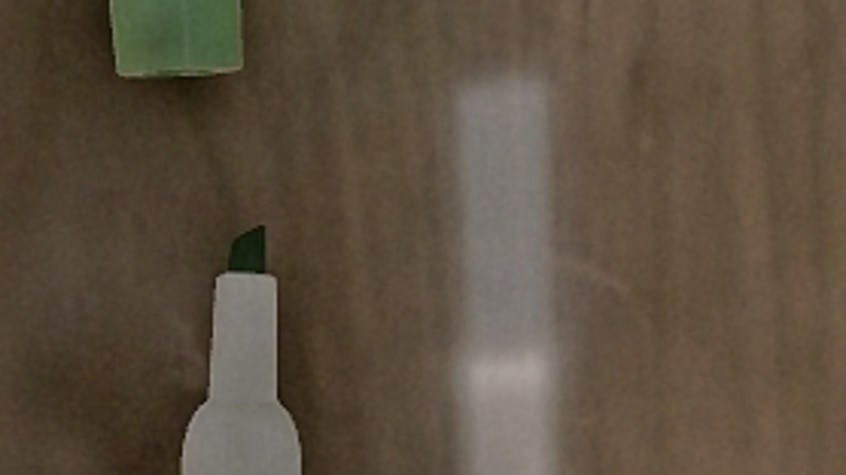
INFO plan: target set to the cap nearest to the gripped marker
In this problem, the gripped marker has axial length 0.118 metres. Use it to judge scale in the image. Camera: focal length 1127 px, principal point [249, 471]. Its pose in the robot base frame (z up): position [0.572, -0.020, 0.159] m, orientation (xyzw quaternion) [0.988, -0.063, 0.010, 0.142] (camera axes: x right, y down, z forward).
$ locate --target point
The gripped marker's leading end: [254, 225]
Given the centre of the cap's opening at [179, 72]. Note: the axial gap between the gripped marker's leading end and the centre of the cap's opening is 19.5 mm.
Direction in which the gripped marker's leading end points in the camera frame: [0.03, -1.00, -0.10]
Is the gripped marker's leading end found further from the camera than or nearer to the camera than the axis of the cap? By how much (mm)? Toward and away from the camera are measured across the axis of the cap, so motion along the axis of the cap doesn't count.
Hard to tell from this view: somewhere between 10.0 mm nearer and 12.0 mm further. A closer look or another angle would help.
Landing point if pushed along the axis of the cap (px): [246, 69]
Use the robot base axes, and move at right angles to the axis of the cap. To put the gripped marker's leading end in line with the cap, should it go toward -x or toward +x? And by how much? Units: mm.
8.4 mm -x
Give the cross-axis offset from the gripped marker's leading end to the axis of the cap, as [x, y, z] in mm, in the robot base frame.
[-8.4, 0.6, 1.8]
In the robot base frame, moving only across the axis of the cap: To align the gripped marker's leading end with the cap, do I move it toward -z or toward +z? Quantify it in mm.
Hard to tell from this view: somewhere between 6.0 mm -z and 17.0 mm +z. I'd look again from closer, or from another side.
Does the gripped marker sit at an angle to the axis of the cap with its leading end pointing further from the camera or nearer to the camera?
Further
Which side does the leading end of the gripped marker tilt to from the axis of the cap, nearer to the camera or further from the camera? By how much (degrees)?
10.5° further
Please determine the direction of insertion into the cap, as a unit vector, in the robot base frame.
[0.07, 1.00, -0.01]
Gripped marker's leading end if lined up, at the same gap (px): [190, 229]
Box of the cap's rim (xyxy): [141, 68, 218, 75]
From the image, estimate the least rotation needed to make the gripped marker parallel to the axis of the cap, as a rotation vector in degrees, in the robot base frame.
[10, -1, 5]
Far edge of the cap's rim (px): [181, 74]
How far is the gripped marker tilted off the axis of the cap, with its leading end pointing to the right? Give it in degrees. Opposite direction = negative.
+4.8
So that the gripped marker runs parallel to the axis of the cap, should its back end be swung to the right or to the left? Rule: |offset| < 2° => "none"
Right
